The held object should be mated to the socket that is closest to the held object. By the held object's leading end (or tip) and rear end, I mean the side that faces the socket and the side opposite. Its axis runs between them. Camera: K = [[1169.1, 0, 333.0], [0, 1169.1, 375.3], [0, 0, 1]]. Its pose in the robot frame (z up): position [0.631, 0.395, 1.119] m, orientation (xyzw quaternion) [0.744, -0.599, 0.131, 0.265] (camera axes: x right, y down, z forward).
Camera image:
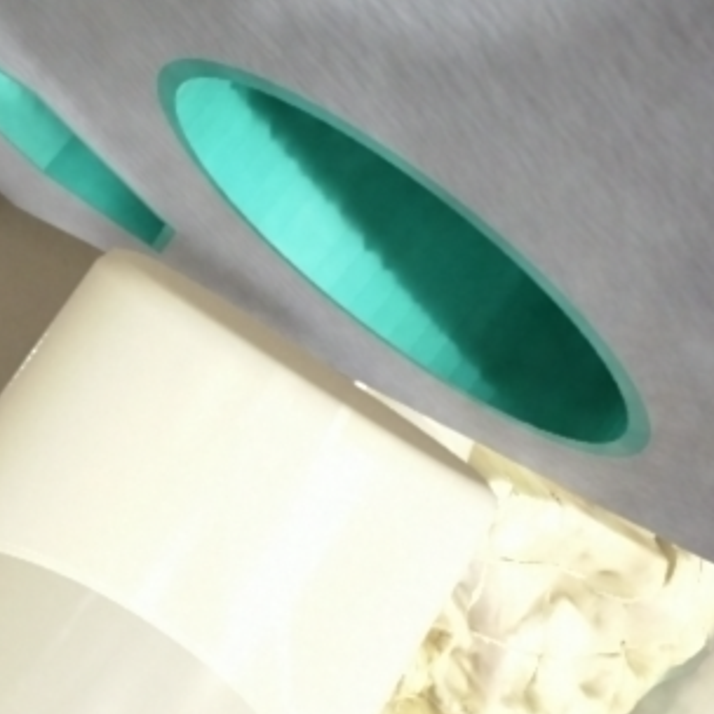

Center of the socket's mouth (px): (392, 274)
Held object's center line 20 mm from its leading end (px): (198, 540)
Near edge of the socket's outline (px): (448, 204)
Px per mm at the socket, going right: 11.7
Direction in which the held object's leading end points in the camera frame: [0.55, -0.84, -0.05]
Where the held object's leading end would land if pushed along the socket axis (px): (367, 295)
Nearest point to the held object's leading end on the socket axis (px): (331, 352)

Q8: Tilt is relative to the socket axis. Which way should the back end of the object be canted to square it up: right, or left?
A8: It should be canted left.

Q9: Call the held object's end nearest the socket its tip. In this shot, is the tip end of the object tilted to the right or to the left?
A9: It's tilted to the left.

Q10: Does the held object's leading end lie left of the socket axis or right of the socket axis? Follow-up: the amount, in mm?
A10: 0.6 mm left

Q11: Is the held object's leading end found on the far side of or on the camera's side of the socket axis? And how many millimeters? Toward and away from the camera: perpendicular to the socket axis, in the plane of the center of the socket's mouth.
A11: 12.5 mm to the far side

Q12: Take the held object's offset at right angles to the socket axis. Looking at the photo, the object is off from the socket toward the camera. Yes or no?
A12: No

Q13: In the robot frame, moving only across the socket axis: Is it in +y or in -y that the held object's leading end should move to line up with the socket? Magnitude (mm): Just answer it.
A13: 5.5 mm +y

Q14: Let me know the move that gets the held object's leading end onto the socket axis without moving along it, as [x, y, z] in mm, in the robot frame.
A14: [2.9, 5.5, 10.9]

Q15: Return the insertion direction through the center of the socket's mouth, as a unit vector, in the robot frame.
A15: [0.88, -0.47, 0.00]

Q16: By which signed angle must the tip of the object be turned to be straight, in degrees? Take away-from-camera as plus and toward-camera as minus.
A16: +11°

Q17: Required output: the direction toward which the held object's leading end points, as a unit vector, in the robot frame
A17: [0.95, -0.30, 0.12]
